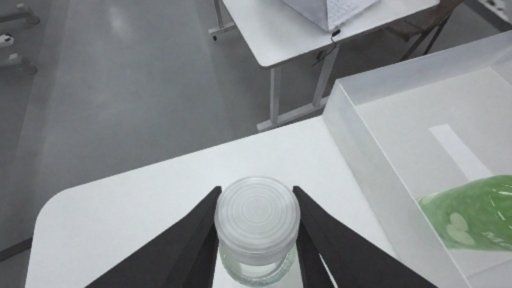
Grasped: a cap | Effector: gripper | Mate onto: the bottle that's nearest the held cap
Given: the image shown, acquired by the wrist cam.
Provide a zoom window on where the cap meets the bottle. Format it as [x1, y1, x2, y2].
[160, 118, 330, 288]
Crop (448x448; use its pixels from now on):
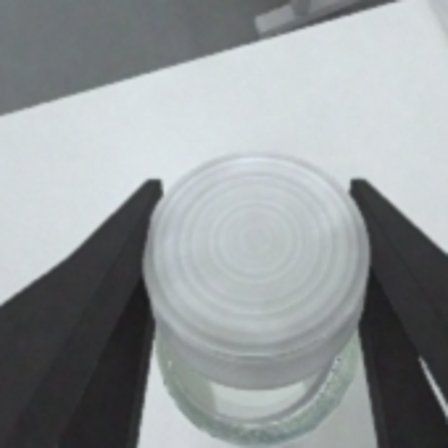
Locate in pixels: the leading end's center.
[257, 273]
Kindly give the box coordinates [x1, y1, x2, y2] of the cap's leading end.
[150, 184, 364, 391]
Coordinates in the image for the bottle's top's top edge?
[248, 233]
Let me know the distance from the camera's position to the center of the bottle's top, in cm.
12.5 cm
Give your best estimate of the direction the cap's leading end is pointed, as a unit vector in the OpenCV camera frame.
[0.03, 0.73, 0.68]
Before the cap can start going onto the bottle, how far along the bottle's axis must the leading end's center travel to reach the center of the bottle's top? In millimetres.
Can't tell exactly from nearly end-on: about 10 to 23 mm. A side view would help.
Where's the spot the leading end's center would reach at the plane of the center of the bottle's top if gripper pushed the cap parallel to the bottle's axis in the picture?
[260, 280]
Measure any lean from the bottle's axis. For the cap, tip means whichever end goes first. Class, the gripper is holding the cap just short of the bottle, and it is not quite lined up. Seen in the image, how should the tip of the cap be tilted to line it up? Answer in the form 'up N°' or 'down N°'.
up 21°
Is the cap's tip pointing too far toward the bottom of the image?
Yes
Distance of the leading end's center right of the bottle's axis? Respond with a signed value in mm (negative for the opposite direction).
3
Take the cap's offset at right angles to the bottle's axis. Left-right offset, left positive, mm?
-3 mm
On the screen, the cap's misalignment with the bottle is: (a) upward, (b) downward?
(a) upward
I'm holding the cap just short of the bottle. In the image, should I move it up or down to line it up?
down
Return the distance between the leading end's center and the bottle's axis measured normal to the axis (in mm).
8
